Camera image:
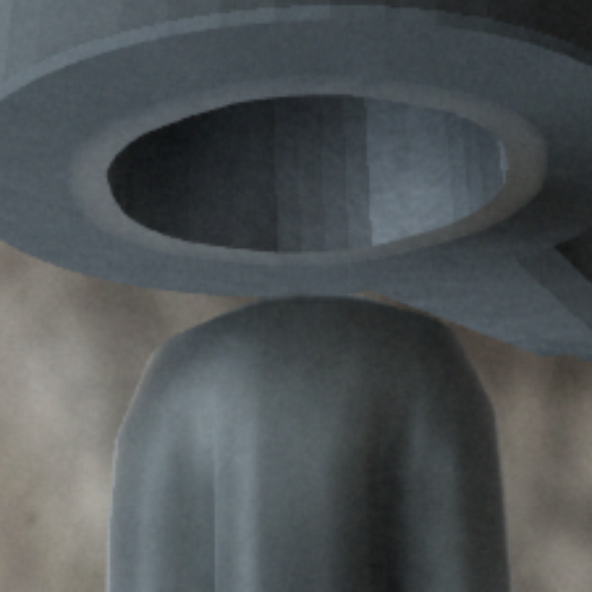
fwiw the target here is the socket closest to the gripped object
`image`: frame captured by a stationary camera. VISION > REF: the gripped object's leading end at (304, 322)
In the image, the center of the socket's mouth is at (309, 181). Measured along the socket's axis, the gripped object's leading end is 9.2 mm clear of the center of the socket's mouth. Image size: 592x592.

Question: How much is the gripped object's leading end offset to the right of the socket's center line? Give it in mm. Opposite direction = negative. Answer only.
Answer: -0.5
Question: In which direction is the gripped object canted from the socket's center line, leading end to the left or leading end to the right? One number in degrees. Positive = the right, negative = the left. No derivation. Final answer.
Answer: -1
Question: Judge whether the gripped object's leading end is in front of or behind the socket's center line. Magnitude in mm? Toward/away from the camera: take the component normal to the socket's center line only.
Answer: 2.6 mm in front
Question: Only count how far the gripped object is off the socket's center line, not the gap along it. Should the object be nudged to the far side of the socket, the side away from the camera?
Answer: Yes
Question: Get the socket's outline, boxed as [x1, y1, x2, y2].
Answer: [105, 95, 507, 252]
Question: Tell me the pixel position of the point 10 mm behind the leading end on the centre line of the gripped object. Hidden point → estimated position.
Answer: (311, 519)
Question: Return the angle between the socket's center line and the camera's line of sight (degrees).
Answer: 69
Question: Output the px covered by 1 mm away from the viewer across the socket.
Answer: 6.1
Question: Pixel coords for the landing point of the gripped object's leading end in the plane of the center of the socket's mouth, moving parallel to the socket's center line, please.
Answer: (301, 165)
